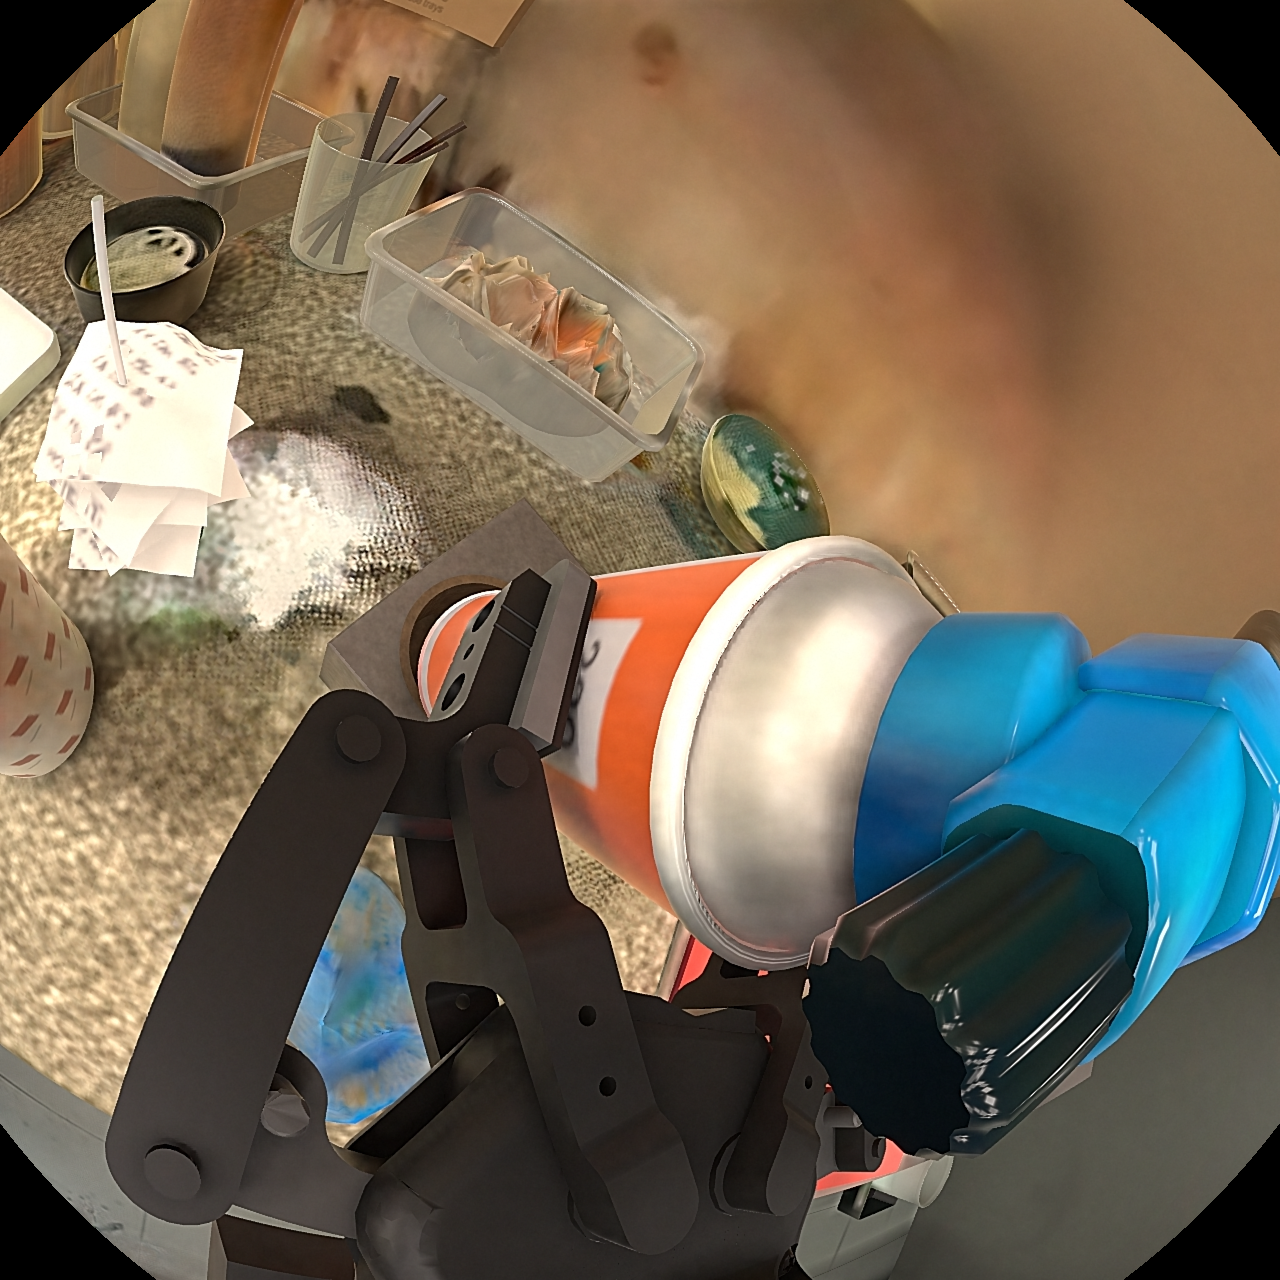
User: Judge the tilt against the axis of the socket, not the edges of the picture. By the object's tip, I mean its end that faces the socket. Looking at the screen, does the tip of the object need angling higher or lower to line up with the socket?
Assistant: Lower
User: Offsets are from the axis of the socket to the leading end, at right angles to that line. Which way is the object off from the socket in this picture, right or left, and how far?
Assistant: Right, 1.3 mm
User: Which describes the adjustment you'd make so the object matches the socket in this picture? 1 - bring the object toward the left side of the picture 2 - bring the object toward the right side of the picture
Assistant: 1
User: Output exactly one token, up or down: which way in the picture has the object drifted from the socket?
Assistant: down
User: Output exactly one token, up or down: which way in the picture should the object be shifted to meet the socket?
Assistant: up
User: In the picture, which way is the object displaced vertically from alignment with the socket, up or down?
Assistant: Down
